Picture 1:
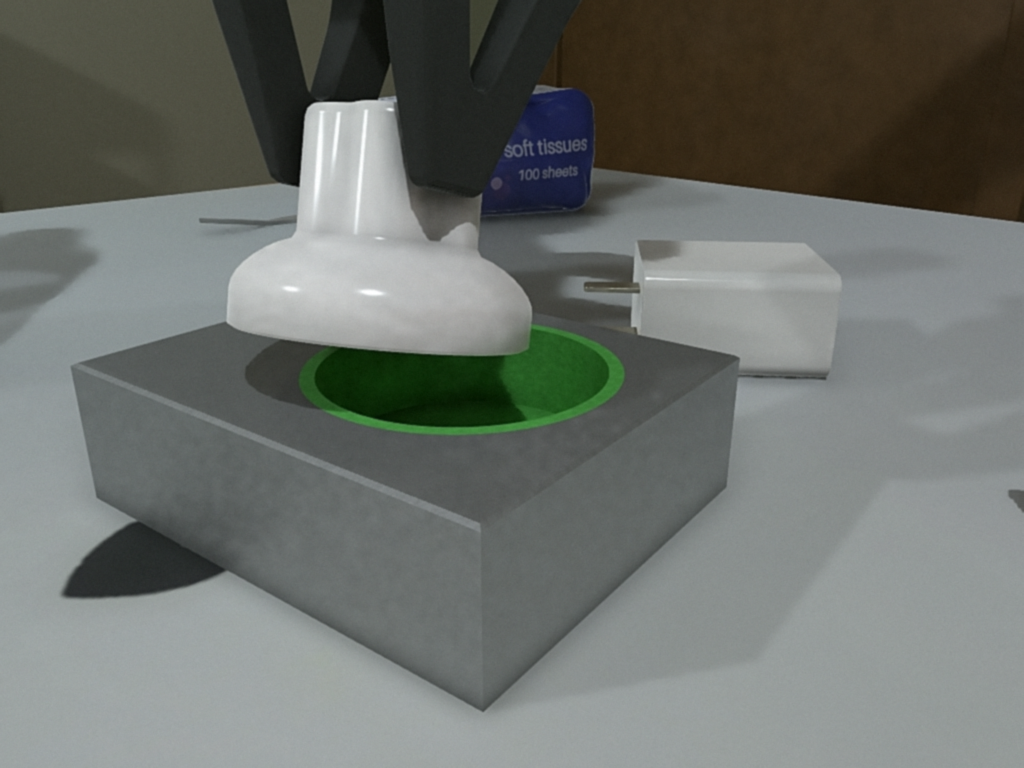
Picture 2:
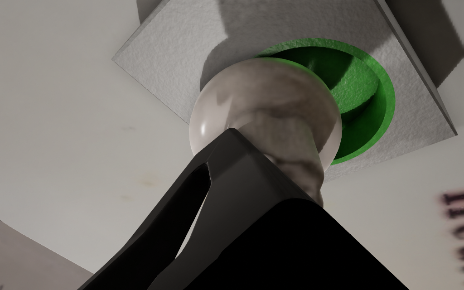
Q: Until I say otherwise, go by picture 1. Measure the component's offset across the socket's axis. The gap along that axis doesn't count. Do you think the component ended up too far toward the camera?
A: Yes
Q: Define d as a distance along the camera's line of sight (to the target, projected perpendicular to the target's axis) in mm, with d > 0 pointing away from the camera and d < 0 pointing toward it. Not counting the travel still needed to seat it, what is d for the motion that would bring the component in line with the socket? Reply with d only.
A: 3
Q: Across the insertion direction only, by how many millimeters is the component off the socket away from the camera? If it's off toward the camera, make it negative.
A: -3 mm
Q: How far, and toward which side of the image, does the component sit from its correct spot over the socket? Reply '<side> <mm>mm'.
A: left 14mm
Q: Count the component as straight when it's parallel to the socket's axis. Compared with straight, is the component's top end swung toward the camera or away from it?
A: The top end is swung away from the camera.
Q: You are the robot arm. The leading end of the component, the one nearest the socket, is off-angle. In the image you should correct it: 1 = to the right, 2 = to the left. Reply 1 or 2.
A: 1
